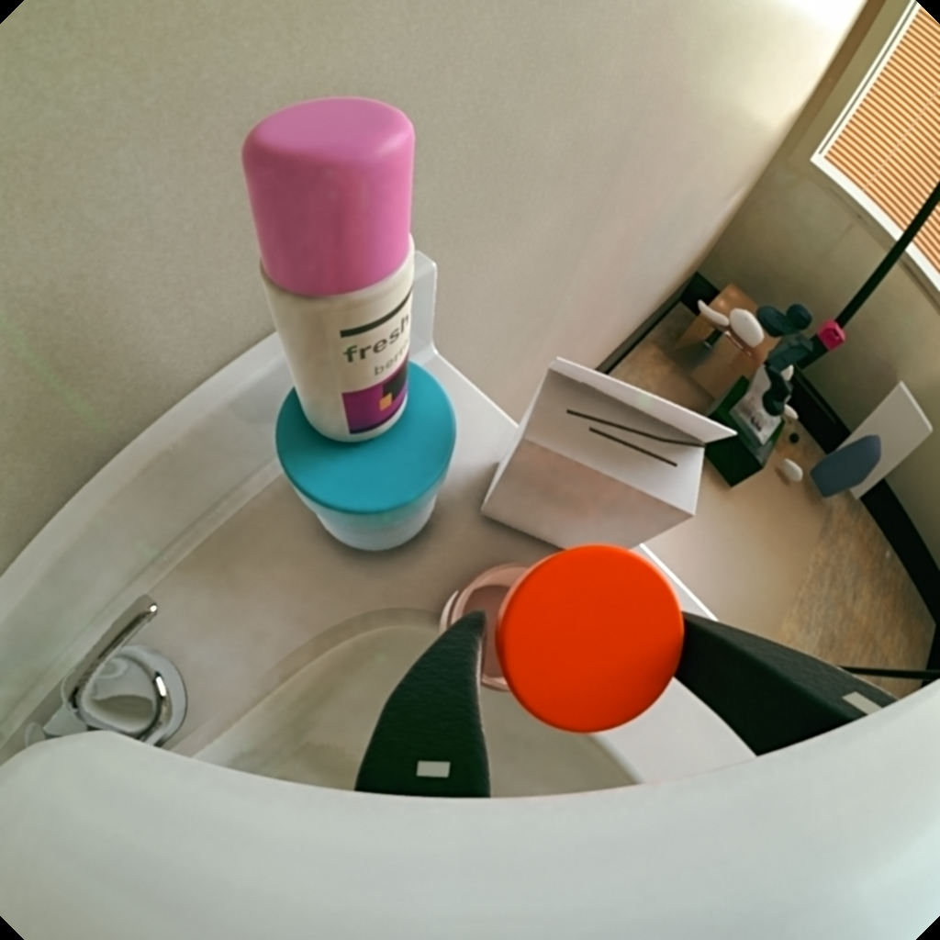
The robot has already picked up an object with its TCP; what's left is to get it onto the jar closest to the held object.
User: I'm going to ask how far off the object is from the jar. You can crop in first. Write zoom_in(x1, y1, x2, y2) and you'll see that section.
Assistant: zoom_in(410, 500, 710, 800)
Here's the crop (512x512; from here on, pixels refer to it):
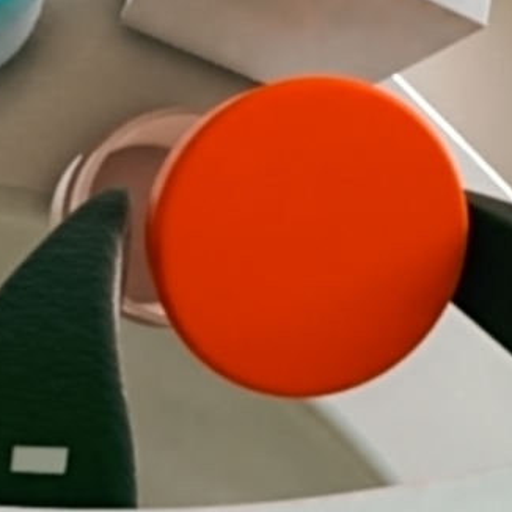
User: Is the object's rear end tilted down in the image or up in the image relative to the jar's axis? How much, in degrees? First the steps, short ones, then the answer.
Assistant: Leading end at [293, 231]
10 mm back along its center line: [308, 237]
If it were straight, that would be at [315, 228]
The difference has a component of 7.1 px down in the image
At about 5.69 px/mm, that's 7.1 / 5.69 = 1.2 mm
Its rear end leans asin(1.2 / 10) = 7° that way, so its leading end points up in the image
So: Down, 7 degrees
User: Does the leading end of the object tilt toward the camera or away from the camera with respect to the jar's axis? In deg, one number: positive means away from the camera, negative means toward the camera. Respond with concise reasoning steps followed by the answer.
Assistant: Leading end at [293, 231]
10 mm back along its center line: [308, 237]
If it were straight, that would be at [315, 228]
The difference has a component of 8.0 px toward the camera
At about 5.33 px/mm, that's 8.0 / 5.33 = 1.5 mm
Its rear end leans asin(1.5 / 10) = 9° that way, so its leading end points away from the camera
So: +9
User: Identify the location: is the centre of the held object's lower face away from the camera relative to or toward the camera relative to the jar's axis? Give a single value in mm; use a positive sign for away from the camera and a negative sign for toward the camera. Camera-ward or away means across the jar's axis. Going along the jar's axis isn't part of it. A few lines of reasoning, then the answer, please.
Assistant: Leading end at [293, 231], jar at [189, 215]
Gap along the axis ≈ 34.8 mm
Pushed straight on, it lands at [235, 237]
Its miss has a component of 42.9 px away from the camera
Scale that way ≈ 4.27 px/mm
Offset = 42.9 / 4.27 = 10.0 mm
So: +10.0
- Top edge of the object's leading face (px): [275, 85]
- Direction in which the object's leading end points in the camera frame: [-0.01, 0.26, 0.97]
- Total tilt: 11 degrees
